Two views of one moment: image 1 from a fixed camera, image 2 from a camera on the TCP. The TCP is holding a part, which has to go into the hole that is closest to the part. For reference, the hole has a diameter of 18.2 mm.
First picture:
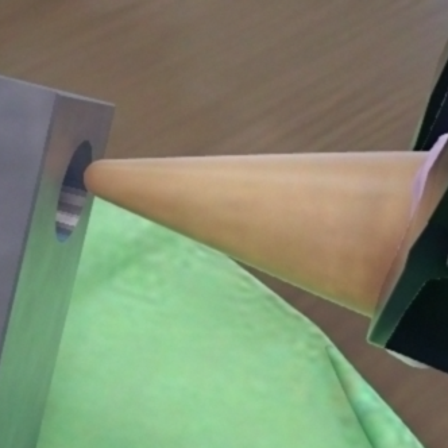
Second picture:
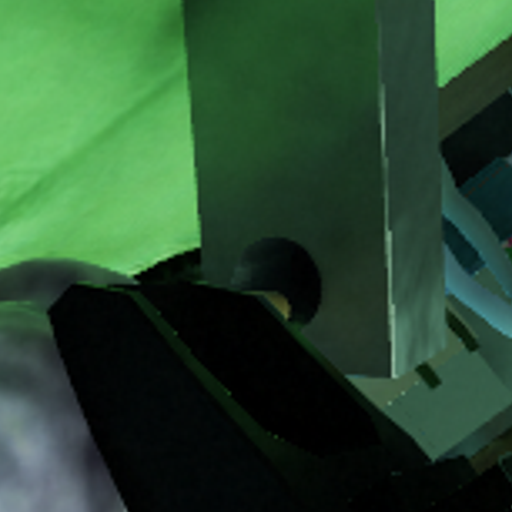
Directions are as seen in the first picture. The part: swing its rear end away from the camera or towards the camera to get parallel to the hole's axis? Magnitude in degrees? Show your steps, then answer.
If it were straight, the part would be seen about 76° from end-on
It's seen about 75° from end-on
Its rear end leans 76 - 75 = 1° towards the camera, so its leading end points away from the camera
Final answer: away, 1°
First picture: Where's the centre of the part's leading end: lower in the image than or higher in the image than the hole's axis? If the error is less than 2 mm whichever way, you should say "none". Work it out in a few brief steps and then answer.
Leading end at [84, 175], hole at [74, 191]
Gap along the axis ≈ 1.4 mm
Pushed straight in, it lands at [76, 173]
Its miss has a component of 18.6 px up in the image
Scale that way ≈ 5.82 px/mm
Offset = 18.6 / 5.82 = 3.2 mm
Final answer: higher
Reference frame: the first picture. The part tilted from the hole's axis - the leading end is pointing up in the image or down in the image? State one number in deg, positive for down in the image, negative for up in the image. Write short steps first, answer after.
Leading end at [84, 175]
50 mm back along its center line: [372, 233]
If it were straight, that would be at [368, 249]
The difference has a component of 16.4 px up in the image
At about 6.04 px/mm, that's 16.4 / 6.04 = 2.7 mm
Its rear end leans asin(2.7 / 50) = 3° that way, so its leading end points down in the image
Final answer: 3
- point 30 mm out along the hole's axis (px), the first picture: [241, 235]
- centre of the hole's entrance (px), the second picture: [275, 286]
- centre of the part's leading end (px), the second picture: [279, 305]
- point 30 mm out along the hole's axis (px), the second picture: [185, 315]
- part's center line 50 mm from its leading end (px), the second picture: [115, 387]
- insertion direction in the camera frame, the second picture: [0.52, -0.17, 0.84]
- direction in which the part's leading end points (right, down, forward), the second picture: [0.51, -0.23, 0.83]
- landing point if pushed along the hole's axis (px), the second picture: [282, 304]
